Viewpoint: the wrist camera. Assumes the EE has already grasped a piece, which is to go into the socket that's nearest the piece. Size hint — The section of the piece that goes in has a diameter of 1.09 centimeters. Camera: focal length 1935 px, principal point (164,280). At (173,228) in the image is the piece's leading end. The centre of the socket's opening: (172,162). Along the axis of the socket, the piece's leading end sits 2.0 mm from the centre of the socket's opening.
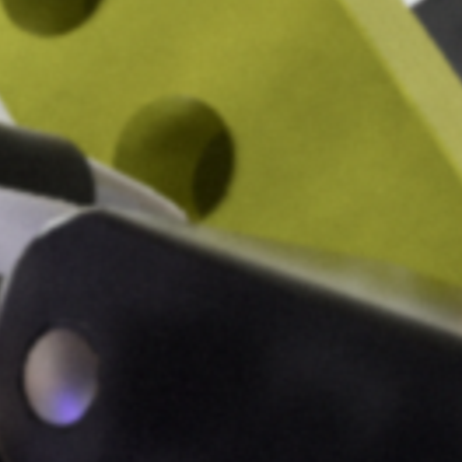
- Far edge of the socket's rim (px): (114,149)
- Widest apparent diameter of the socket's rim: 138 px
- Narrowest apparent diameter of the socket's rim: 121 px
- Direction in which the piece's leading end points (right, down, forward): [0.62, 0.11, 0.77]
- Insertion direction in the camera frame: [0.45, 0.07, 0.89]
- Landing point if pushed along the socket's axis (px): (183,230)
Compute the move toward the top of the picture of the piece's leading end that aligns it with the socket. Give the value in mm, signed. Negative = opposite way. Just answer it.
6.0
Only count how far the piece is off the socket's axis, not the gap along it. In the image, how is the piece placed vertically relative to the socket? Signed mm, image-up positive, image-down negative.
-6.0 mm
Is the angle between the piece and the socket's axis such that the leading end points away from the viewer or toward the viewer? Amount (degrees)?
12 degrees toward
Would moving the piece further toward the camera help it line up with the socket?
No
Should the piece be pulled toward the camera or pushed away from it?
pushed
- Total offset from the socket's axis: 6.6 mm
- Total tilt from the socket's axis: 12 degrees
